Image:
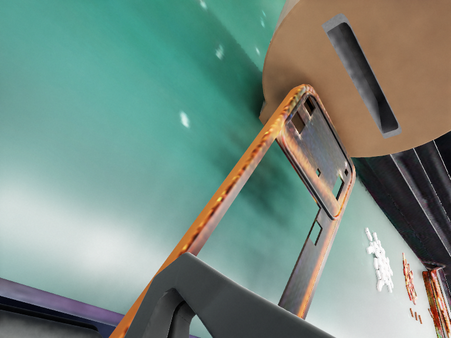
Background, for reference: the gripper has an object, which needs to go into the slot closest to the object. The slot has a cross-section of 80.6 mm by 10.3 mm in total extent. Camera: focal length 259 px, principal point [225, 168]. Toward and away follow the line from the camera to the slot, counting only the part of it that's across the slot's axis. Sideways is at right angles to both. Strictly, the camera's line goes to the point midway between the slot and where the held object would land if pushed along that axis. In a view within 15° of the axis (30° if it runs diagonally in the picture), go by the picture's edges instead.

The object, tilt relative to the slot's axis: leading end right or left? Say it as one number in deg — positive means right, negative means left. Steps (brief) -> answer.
Leading end at [330, 130]
50 mm back along its center line: [303, 184]
If it were straight, that would be at [328, 191]
The difference has a component of 24.7 px left
At about 1.91 px/mm, that's 24.7 / 1.91 = 12.9 mm
Its rear end leans asin(12.9 / 50) = 15° that way, so its leading end points right
Final answer: 15

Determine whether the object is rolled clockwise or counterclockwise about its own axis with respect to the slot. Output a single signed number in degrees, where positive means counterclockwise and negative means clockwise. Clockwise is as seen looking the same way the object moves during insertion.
-1

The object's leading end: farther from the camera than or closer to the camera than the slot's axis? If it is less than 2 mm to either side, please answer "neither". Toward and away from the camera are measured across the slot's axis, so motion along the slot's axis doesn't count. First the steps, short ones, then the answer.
Leading end at [330, 130], slot at [367, 85]
Gap along the axis ≈ 10.4 mm
Pushed straight in, it lands at [330, 120]
Its miss has a component of 30.2 px farther from the camera
Scale that way ≈ 1.3 px/mm
Offset = 30.2 / 1.3 = 23.2 mm
Final answer: farther

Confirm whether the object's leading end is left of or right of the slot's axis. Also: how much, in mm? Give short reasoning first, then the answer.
Leading end at [330, 130], slot at [367, 85]
Gap along the axis ≈ 10.4 mm
Pushed straight in, it lands at [330, 120]
Its miss has a component of 37.4 px left
Scale that way ≈ 1.75 px/mm
Offset = 37.4 / 1.75 = 21.4 mm
Final answer: left, 21.4 mm

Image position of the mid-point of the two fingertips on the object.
[176, 269]

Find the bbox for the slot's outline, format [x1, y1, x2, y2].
[326, 19, 400, 133]

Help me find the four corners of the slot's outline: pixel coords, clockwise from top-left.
[326, 32], [346, 19], [400, 128], [382, 133]

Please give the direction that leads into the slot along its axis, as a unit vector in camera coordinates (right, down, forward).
[0.27, -0.75, 0.60]

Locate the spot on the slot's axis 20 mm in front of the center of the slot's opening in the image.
[369, 105]

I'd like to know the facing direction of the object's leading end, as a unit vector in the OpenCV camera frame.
[0.52, -0.68, 0.52]
